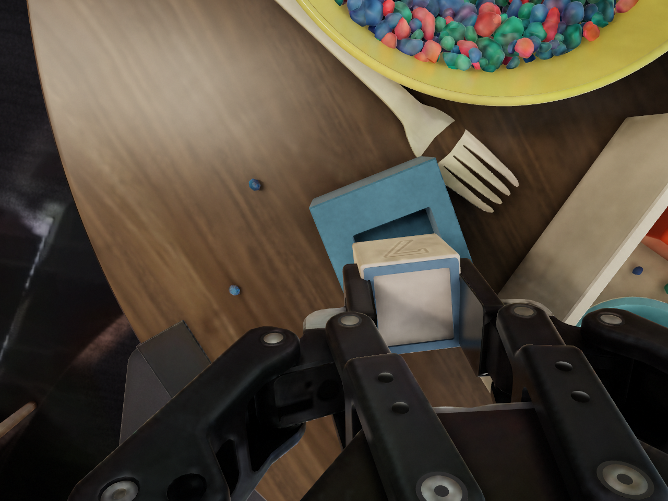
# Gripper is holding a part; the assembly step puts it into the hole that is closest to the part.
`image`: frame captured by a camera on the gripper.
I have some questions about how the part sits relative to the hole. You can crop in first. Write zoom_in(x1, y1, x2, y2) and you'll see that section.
zoom_in(280, 150, 490, 360)
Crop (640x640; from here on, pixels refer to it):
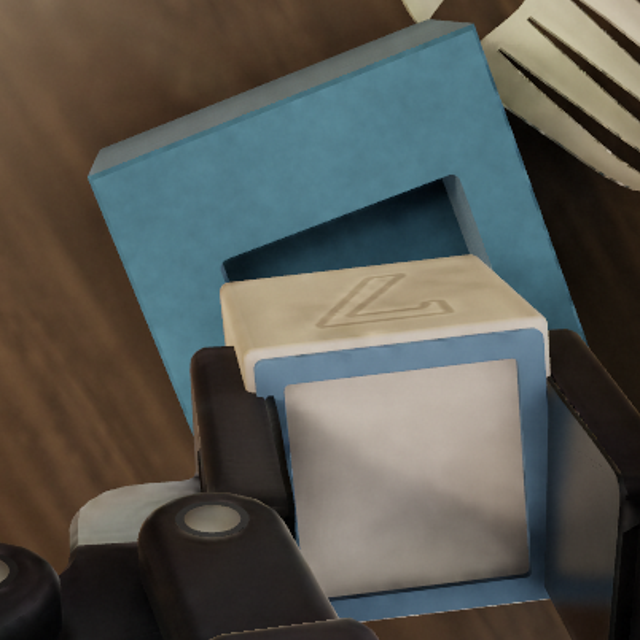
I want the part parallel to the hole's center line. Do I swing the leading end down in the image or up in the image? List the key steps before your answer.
Leading end at (358, 391)
30 mm back along its center line: (412, 480)
If it were straight, that would be at (394, 466)
The difference has a component of 14.2 px down in the image
At about 9.77 px/mm, that's 14.2 / 9.77 = 1.5 mm
Its tail end leans asin(1.5 / 30) = 3° that way, so its leading end points up in the image
Final answer: Down
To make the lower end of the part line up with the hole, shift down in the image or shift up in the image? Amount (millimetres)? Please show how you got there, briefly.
Leading end at (358, 391), hole at (380, 333)
Gap along the axis ≈ 27.2 mm
Pushed straight in, it lands at (335, 341)
Its miss has a component of 8.1 px down in the image
Scale that way ≈ 7.3 px/mm
Offset = 8.1 / 7.3 = 1.1 mm
Final answer: Up, 1.1 mm
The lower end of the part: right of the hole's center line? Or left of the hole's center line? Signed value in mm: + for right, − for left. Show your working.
Leading end at (358, 391), hole at (380, 333)
Gap along the axis ≈ 27.2 mm
Pushed straight in, it lands at (335, 341)
Its miss has a component of 45.3 px left
Scale that way ≈ 7.49 px/mm
Offset = 45.3 / 7.49 = 6.0 mm
Final answer: -6.0
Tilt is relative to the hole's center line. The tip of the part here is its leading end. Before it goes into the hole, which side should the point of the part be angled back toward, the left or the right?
It should be angled back toward the right.
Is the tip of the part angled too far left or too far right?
Too far left
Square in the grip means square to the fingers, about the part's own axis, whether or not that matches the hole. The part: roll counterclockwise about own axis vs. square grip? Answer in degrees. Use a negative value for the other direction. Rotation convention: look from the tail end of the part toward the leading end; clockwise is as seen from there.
4
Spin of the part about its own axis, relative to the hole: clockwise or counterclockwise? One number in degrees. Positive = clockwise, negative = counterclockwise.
15
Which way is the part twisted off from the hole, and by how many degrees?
Clockwise, 15°
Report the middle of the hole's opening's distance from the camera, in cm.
21.2 cm
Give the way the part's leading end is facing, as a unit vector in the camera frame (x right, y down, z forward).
[-0.06, -0.24, 0.97]
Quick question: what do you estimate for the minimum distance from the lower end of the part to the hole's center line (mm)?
6.1 mm
